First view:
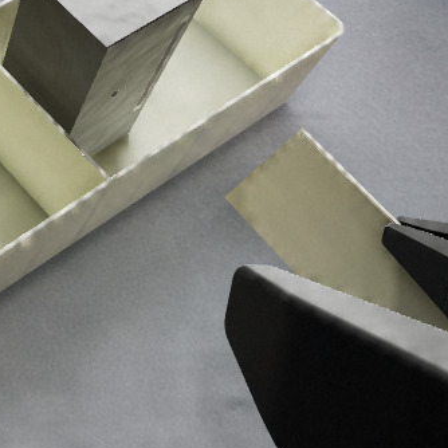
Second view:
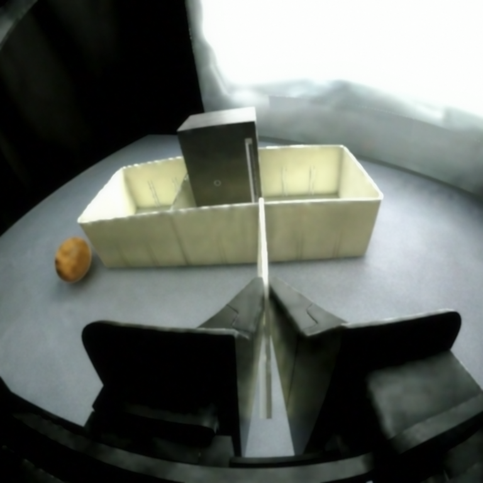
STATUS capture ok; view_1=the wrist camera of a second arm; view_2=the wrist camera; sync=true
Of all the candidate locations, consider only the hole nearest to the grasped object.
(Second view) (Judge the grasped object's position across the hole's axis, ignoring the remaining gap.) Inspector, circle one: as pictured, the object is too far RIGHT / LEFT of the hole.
Right
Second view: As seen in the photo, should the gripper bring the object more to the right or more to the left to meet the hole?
It should bring it more to the left.
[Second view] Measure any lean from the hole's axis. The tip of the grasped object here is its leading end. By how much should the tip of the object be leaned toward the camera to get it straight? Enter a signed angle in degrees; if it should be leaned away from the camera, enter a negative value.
-5.0°
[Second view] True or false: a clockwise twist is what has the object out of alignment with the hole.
True
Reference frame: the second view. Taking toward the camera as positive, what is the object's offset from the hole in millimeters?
-7 mm
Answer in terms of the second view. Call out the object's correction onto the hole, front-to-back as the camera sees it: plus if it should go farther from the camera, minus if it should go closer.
-7 mm
